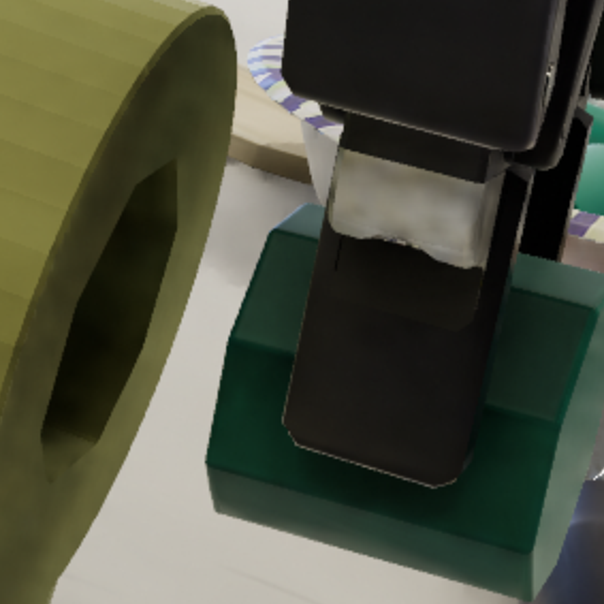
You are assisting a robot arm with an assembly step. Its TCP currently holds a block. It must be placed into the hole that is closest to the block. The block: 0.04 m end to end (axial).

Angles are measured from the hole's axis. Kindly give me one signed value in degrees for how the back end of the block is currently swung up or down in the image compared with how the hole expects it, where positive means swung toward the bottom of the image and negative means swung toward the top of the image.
-5°
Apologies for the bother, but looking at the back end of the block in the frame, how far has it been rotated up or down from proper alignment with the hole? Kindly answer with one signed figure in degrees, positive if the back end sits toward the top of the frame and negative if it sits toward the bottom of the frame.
+5°
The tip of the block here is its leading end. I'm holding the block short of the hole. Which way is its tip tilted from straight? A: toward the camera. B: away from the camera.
B
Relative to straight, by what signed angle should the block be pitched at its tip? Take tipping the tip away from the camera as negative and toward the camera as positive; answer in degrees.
+2°
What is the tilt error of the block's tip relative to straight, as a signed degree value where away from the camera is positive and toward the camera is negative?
+2°
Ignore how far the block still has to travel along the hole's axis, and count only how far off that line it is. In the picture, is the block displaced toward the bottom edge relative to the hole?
No
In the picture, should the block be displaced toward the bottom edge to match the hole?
Yes
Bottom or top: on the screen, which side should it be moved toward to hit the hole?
bottom
